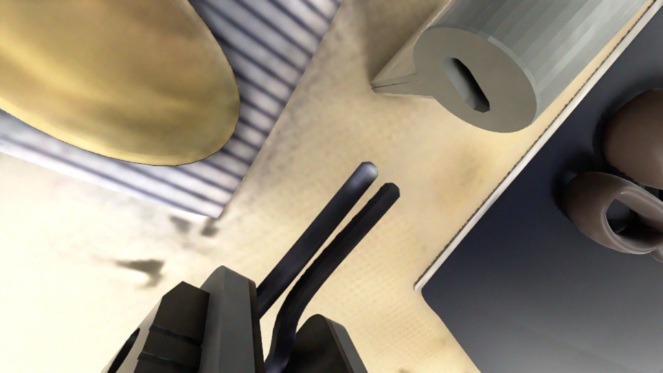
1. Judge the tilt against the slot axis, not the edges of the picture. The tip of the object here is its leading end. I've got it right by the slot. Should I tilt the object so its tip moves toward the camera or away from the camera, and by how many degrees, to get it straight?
Tip toward the camera, 4°

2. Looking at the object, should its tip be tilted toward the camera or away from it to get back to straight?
toward

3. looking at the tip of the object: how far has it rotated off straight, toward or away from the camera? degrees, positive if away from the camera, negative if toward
+4°

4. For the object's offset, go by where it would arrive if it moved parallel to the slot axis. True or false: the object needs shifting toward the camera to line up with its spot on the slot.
True

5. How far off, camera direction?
2 mm too far from the camera.
